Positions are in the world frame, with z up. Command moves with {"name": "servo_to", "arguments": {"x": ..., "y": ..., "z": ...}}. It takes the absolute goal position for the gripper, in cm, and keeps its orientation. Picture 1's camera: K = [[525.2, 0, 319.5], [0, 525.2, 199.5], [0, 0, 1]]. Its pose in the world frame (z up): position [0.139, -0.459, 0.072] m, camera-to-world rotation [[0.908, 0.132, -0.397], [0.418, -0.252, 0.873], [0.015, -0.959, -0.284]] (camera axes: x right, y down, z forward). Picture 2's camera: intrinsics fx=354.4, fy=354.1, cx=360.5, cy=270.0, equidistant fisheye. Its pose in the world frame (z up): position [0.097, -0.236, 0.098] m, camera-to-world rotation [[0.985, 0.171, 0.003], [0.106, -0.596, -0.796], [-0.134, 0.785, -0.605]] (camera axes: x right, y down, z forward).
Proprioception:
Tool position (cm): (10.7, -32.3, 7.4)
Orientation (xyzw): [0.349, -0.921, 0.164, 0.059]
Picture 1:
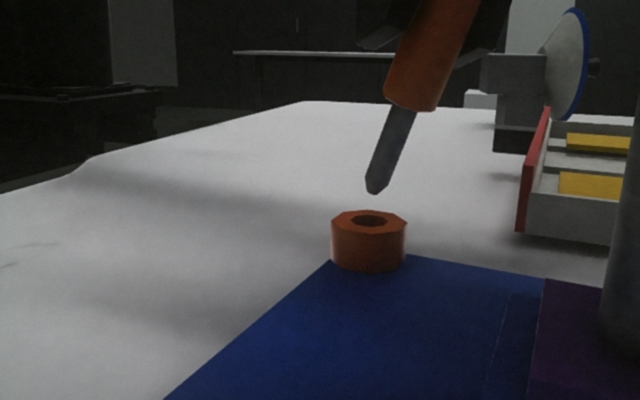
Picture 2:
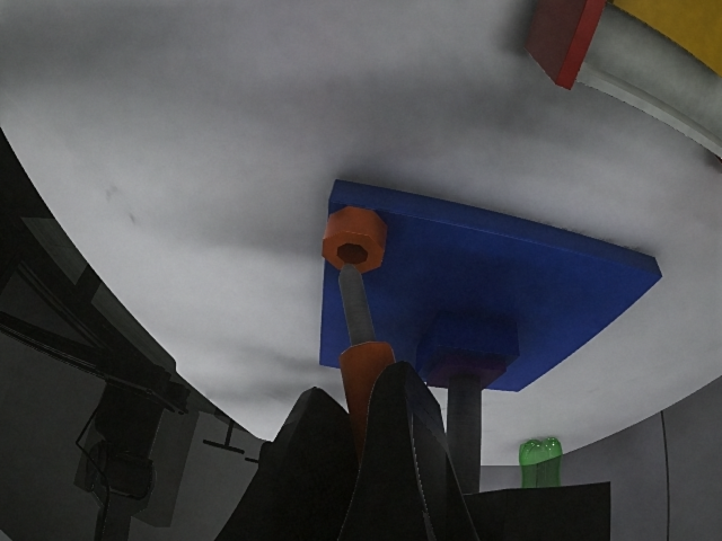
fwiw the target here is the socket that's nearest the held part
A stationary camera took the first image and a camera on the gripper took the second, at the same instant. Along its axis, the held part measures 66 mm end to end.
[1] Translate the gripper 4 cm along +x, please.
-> {"name": "servo_to", "arguments": {"x": 14.7, "y": -32.3, "z": 7.4}}
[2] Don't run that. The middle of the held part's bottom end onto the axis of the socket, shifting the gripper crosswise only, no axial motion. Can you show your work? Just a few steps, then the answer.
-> Now at (10.7, -32.3, 7.4)
Move by (0.1, -0.3, 0.0)
x: 10.7 + 0.1 = 10.8
y: -32.3 - 0.3 = -32.6
z: 7.4 + 0.0 = 7.4
Final answer: {"name": "servo_to", "arguments": {"x": 10.8, "y": -32.6, "z": 7.4}}
